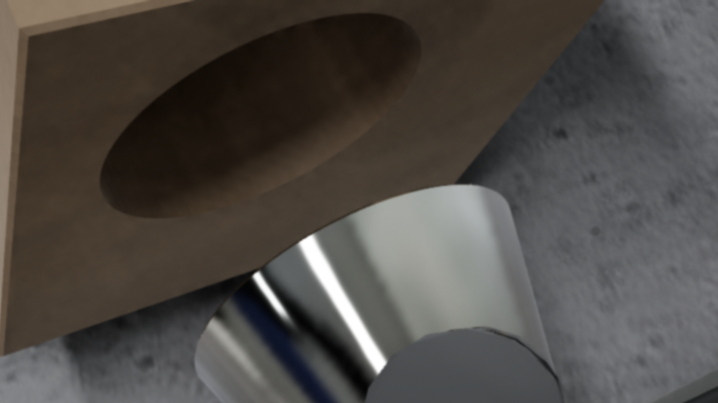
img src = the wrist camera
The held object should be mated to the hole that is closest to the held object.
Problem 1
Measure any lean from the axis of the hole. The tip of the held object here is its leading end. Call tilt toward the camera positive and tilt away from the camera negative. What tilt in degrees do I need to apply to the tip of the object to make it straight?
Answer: +9°
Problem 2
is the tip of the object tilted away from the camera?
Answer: yes
